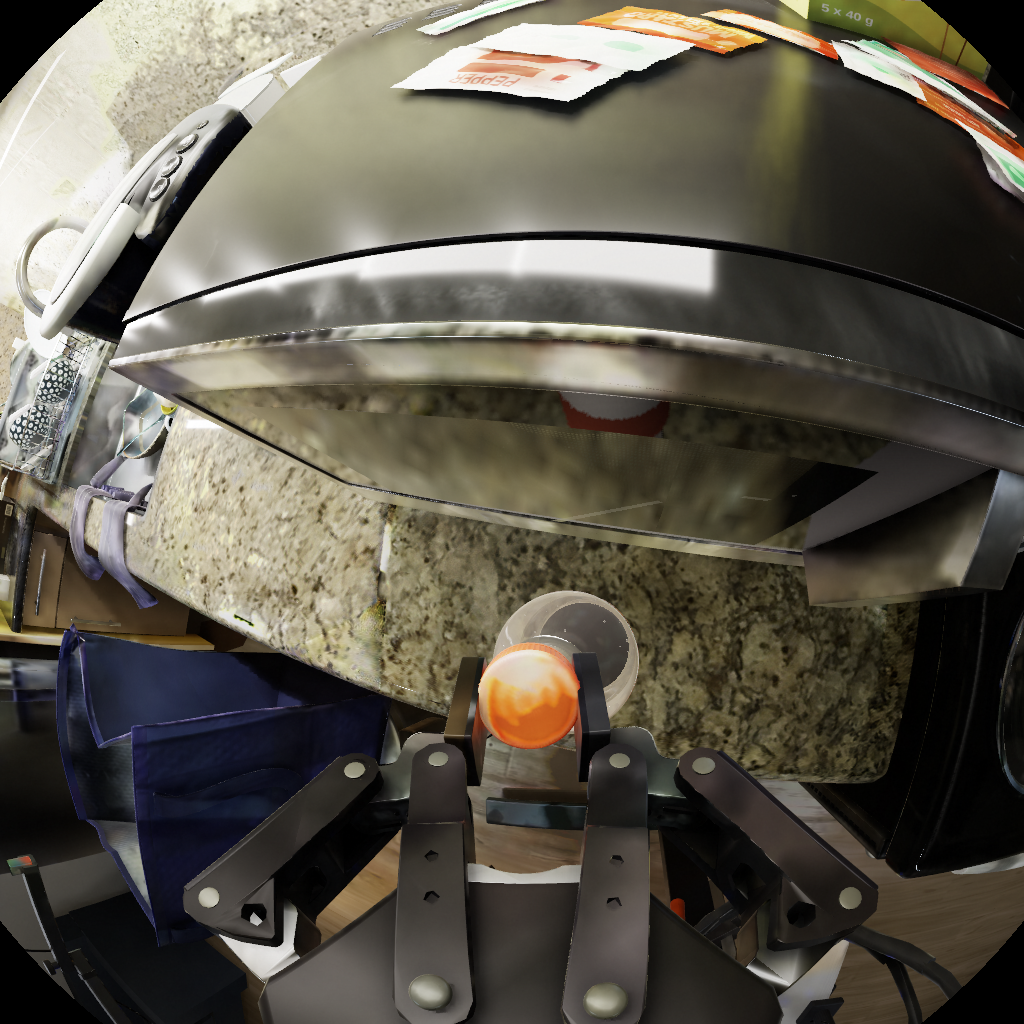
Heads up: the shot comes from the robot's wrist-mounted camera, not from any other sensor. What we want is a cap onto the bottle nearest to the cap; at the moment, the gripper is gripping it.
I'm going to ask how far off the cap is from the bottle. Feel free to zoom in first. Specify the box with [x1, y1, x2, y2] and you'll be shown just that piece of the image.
[470, 610, 630, 770]
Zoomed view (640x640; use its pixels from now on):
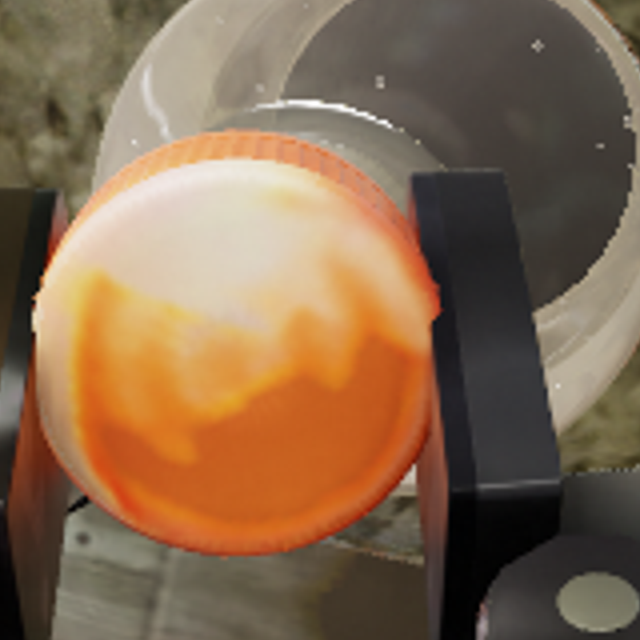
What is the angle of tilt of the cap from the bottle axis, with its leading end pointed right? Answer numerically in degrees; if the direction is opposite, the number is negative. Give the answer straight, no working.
-11
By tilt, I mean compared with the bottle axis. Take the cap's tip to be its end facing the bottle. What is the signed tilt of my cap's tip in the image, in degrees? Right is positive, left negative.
-11°
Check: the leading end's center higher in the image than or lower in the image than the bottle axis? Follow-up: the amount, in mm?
higher, 0.8 mm
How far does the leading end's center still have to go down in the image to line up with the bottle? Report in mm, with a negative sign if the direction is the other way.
+0.8
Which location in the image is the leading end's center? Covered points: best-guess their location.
(240,318)
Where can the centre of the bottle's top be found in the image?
(301,278)
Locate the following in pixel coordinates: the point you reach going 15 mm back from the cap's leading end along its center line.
(237,360)
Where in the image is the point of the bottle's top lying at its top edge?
(301,100)
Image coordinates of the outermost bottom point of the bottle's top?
(300,451)
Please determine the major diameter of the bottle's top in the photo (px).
357 px
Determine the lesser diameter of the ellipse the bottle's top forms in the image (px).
345 px
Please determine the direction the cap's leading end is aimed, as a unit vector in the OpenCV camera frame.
[0.05, 0.20, 0.98]
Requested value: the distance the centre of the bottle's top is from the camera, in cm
16.8 cm
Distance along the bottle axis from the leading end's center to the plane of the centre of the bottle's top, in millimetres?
Can't tell exactly when looking along the axis: probably 15 to 33 mm. A look from the side would settle it.
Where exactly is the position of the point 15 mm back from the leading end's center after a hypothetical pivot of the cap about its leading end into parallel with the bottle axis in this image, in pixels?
(194,353)
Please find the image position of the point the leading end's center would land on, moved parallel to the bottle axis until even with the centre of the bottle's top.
(302,269)
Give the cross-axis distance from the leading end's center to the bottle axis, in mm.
0.8 mm
